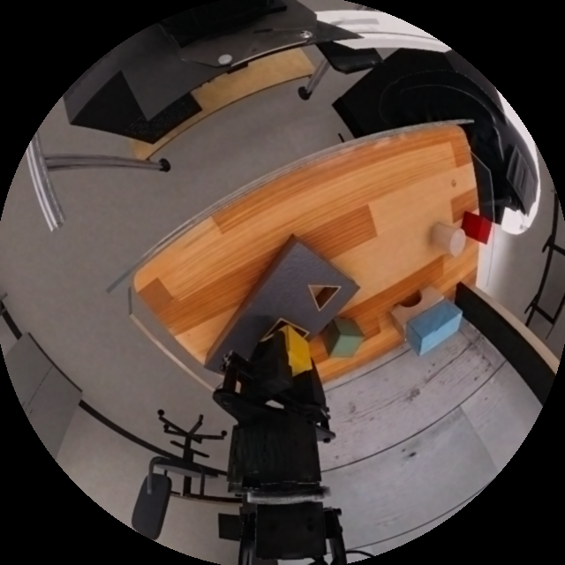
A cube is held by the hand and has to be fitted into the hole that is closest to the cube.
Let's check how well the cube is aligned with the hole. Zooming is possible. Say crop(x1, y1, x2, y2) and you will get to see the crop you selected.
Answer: crop(230, 280, 330, 380)
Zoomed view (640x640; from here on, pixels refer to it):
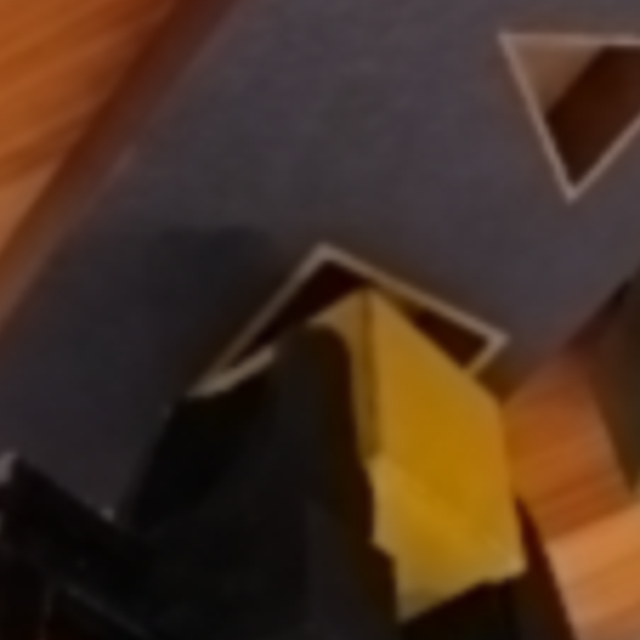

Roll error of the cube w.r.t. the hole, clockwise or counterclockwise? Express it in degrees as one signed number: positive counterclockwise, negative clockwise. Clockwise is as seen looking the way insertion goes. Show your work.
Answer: Across its leading end, its midline runs from [271, 442] to [434, 341]
Matched to the hole, that would run from [289, 453] to [416, 328]
So it's rolled about 14° clockwise
Final answer: -14

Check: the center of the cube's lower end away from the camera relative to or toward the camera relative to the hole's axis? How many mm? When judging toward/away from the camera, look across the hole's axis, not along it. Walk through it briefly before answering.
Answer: Leading end at [350, 394], hole at [347, 369]
Gap along the axis ≈ 8.2 mm
Pushed straight in, it lands at [343, 353]
Its miss has a component of 16.7 px toward the camera
Scale that way ≈ 5.3 px/mm
Offset = 16.7 / 5.3 = 3.2 mm
Final answer: toward, 3.2 mm

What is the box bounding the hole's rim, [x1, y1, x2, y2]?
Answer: [202, 256, 493, 465]

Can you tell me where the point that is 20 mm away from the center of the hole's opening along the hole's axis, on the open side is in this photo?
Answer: [366, 474]

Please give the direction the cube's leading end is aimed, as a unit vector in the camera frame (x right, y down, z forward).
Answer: [-0.03, -0.46, 0.89]
